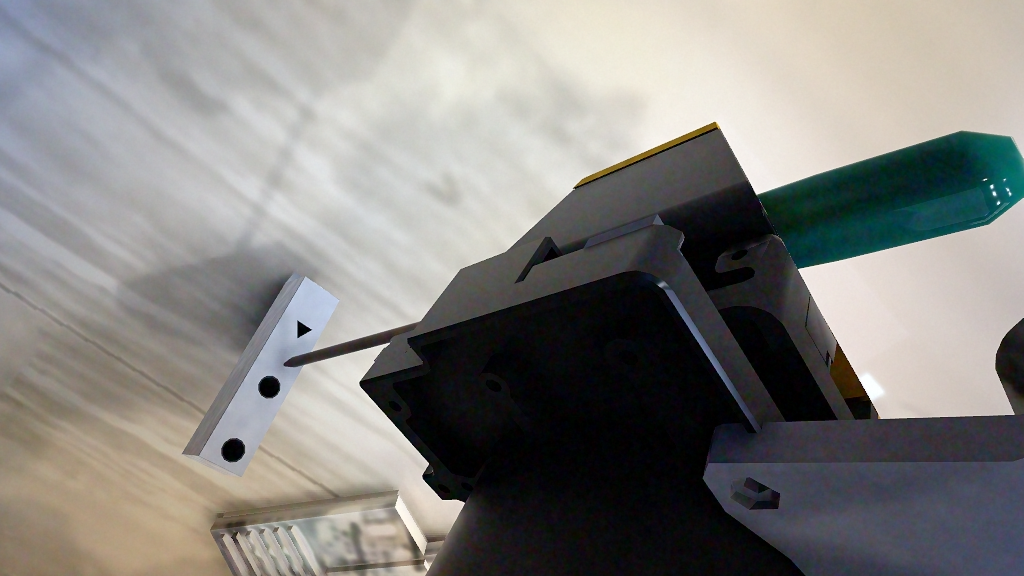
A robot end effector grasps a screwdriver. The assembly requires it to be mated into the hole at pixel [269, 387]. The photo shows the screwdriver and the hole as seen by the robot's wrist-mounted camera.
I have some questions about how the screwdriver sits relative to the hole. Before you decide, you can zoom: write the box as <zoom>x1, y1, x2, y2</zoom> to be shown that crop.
<zoom>230, 320, 330, 420</zoom>
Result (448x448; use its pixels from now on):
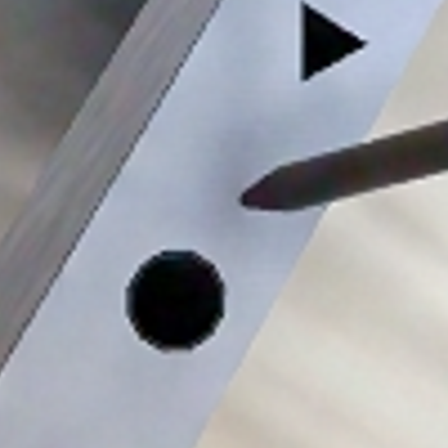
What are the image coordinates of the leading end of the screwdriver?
(243, 200)
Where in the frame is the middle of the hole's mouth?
(176, 300)
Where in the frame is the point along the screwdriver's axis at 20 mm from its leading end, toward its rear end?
(342, 173)
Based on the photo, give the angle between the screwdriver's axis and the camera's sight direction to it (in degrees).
29
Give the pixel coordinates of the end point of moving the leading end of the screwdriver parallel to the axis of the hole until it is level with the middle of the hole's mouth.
(238, 201)
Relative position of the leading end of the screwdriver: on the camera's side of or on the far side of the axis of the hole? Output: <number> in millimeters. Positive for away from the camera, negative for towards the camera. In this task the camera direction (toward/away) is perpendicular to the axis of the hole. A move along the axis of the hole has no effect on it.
7.6
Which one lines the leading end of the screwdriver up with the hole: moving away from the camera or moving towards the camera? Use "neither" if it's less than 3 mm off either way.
towards
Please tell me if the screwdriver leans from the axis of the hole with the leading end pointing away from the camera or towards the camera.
towards
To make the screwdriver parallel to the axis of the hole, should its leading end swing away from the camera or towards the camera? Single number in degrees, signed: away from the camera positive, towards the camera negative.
6
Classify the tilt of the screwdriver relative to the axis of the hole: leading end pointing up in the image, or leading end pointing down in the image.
down
